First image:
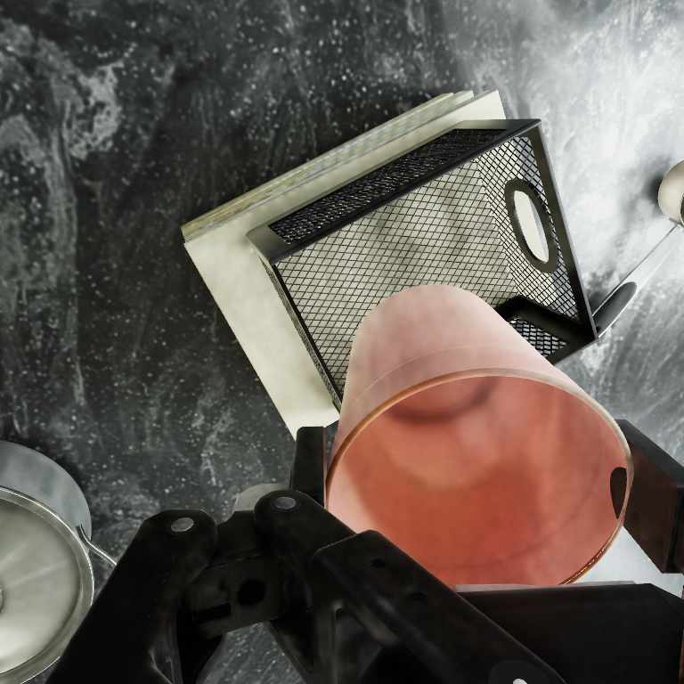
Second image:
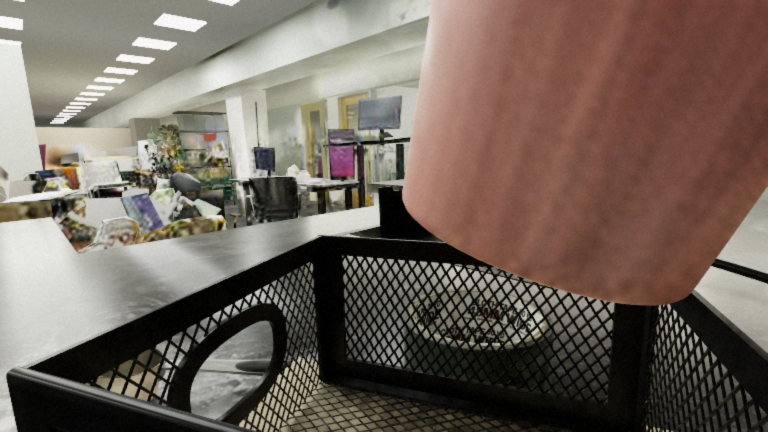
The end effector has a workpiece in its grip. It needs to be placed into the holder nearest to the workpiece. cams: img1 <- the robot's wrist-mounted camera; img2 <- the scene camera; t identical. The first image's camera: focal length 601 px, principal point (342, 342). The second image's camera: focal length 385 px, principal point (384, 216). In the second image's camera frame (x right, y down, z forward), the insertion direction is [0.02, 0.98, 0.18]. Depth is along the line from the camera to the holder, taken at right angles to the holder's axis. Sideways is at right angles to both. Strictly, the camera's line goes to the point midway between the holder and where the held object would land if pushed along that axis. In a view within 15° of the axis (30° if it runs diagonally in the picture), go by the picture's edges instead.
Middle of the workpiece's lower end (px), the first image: (428, 355)
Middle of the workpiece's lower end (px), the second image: (527, 238)
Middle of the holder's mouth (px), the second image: (430, 296)
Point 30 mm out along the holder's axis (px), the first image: (492, 329)
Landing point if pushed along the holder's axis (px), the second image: (525, 295)
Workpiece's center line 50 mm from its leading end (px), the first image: (453, 432)
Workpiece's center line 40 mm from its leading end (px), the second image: (601, 39)
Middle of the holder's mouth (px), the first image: (452, 305)
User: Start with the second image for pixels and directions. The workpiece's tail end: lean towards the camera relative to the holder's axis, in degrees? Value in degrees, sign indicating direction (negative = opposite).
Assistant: 3
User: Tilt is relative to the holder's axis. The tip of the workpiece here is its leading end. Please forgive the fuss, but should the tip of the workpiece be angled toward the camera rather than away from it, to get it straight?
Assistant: Yes
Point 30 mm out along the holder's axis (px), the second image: (430, 159)
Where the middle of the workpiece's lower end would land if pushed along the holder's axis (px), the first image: (414, 344)
